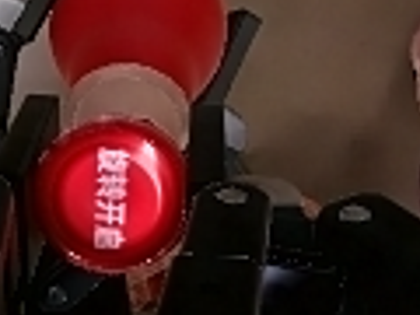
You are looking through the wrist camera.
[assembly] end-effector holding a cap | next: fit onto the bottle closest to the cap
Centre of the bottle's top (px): (122, 163)
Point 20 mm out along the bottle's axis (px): (114, 218)
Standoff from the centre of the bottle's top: 9.1 mm
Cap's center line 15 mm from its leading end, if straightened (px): (112, 230)
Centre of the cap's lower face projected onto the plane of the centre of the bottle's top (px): (121, 162)
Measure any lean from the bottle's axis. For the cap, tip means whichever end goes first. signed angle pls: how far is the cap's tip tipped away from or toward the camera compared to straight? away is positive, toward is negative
+26°
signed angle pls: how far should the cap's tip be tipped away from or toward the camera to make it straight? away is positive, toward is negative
-26°
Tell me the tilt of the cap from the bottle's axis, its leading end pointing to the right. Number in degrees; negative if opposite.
3
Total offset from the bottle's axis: 0.2 mm
